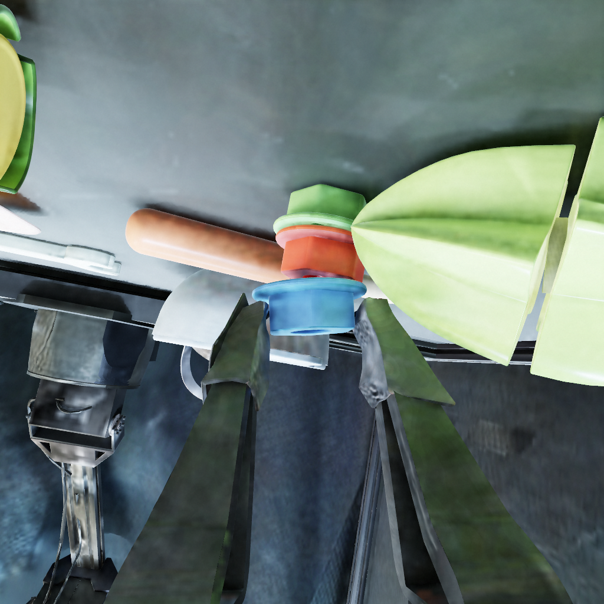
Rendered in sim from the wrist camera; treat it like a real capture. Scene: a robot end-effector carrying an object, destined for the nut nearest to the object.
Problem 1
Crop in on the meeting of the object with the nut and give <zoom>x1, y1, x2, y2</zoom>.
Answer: <zoom>200, 200, 390, 390</zoom>
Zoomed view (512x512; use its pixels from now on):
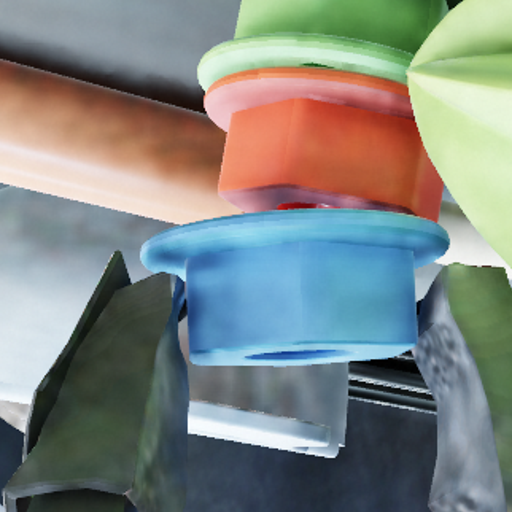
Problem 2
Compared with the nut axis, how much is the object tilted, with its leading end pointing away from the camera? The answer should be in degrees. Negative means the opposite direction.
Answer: 1
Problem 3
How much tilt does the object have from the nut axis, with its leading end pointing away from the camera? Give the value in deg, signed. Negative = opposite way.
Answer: 1
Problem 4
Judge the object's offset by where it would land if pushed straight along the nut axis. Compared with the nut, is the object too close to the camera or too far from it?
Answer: Too close
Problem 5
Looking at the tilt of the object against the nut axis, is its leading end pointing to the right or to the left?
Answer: left
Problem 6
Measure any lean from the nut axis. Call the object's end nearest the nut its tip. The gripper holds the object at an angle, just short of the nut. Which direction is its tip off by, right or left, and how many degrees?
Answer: Left, 12 degrees
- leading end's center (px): (294, 240)
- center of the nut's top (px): (327, 217)
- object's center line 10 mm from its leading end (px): (298, 328)
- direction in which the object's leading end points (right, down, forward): [-0.04, -0.99, 0.16]
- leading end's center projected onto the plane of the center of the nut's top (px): (302, 195)
